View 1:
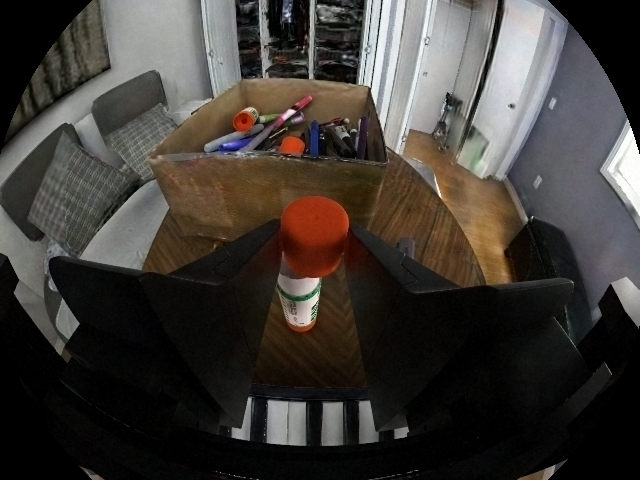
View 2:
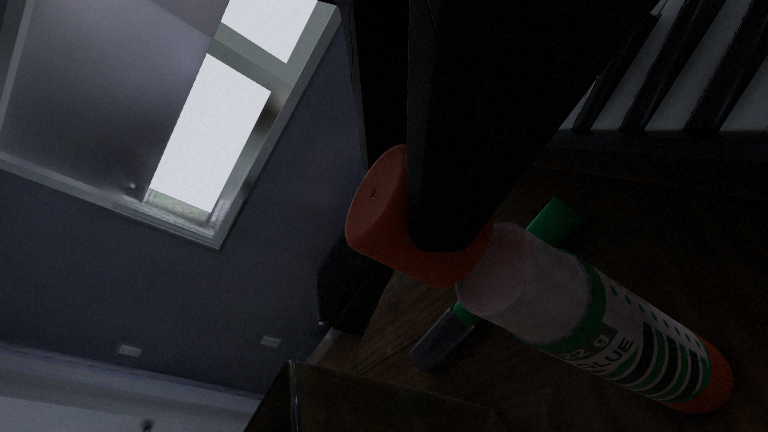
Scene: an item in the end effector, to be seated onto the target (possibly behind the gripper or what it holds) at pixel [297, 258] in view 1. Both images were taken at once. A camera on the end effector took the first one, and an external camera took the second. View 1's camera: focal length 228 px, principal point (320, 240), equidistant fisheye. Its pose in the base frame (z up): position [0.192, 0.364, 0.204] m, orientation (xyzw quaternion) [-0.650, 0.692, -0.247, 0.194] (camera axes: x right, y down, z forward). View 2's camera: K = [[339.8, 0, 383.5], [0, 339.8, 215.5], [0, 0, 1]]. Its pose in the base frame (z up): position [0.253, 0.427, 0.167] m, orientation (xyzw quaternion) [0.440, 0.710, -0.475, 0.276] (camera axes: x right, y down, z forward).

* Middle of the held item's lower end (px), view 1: (312, 252)
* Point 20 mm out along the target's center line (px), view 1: (295, 232)
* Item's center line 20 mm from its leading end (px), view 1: (314, 223)
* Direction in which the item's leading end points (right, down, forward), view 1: [-0.06, 0.60, 0.80]
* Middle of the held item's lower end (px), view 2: (452, 236)
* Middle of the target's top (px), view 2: (489, 266)
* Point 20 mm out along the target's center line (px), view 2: (424, 230)
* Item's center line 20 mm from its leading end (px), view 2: (385, 200)
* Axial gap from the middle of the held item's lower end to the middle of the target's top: 8 mm
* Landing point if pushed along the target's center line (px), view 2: (475, 249)
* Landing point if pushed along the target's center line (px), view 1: (312, 261)
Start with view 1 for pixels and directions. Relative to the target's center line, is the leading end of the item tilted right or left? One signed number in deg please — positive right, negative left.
0
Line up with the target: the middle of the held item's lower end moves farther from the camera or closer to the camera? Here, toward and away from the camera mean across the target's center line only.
Farther
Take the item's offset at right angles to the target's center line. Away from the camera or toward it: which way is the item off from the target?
toward
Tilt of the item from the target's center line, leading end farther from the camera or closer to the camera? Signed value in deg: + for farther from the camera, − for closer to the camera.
0
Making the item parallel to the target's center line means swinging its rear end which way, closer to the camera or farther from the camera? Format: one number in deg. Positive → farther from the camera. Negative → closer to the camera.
0
